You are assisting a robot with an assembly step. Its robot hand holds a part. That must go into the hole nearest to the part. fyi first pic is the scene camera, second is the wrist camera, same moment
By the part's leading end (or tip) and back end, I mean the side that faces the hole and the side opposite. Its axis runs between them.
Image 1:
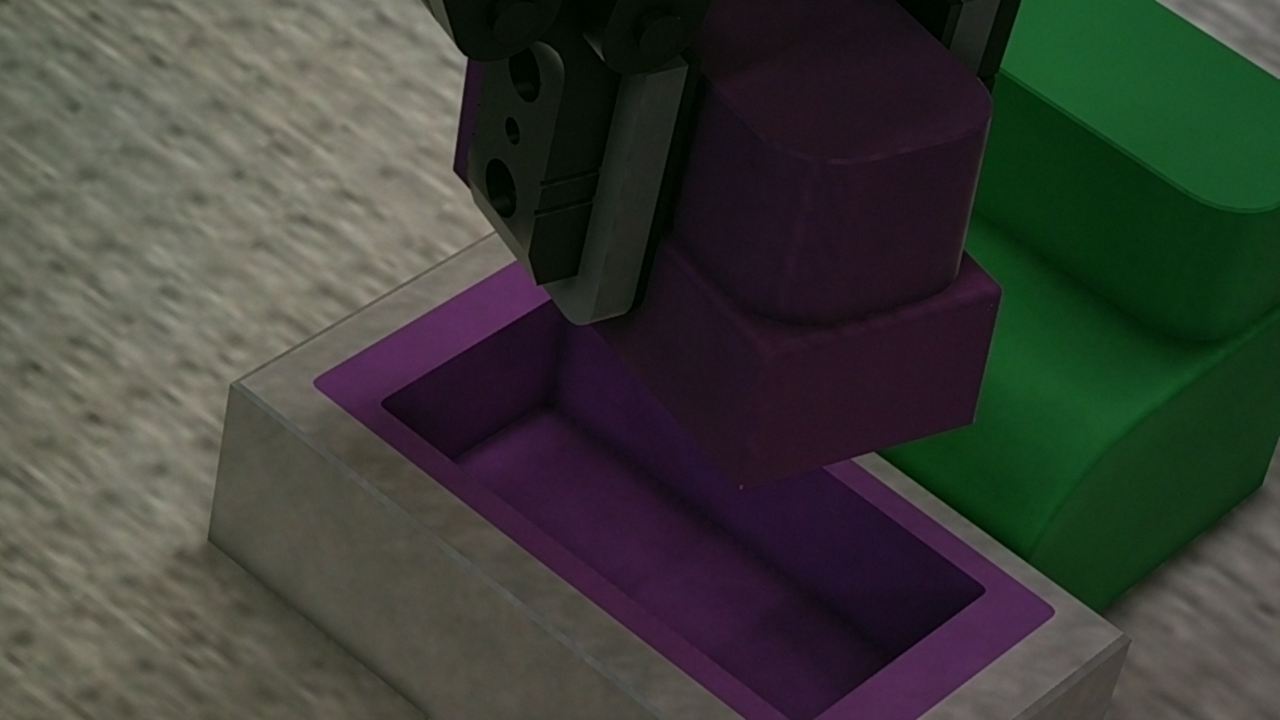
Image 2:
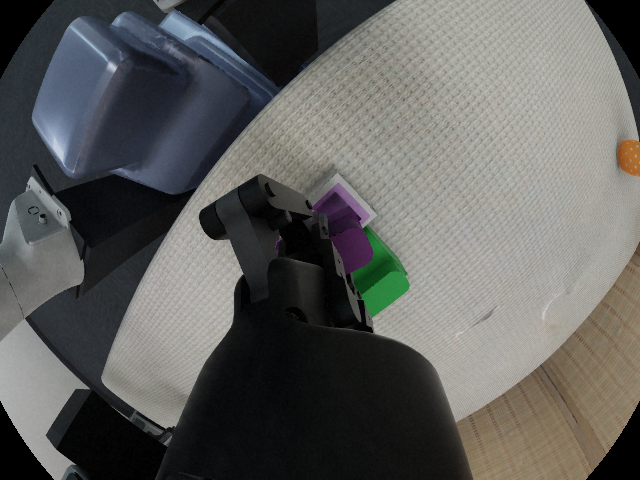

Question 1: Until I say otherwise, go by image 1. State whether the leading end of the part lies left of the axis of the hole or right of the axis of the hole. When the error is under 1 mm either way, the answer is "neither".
left
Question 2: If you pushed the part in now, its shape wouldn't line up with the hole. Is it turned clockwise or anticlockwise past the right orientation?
It's turned clockwise past it.
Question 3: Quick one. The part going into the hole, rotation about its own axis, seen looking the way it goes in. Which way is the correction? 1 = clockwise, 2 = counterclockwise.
2
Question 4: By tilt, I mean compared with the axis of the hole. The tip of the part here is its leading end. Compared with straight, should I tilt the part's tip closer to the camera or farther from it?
Farther from the camera.
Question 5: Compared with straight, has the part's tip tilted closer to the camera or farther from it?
Closer to the camera.
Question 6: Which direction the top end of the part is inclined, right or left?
It is inclined to the left.
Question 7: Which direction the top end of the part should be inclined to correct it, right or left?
It should be inclined to the right.
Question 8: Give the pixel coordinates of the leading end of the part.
(706, 291)
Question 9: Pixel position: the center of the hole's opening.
(681, 496)
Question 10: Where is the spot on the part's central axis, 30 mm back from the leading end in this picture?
(744, 68)
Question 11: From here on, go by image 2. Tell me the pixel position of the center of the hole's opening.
(321, 230)
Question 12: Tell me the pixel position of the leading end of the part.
(321, 241)
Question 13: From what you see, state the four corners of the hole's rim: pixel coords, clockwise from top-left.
(282, 241), (335, 191), (362, 219), (309, 265)
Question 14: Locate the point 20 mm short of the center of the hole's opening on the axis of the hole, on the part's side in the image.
(321, 238)
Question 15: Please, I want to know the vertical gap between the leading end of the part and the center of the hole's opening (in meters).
0.0313 m
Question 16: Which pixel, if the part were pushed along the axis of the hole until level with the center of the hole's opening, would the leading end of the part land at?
(321, 227)
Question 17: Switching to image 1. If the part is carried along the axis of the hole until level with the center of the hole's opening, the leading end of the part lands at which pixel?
(658, 492)
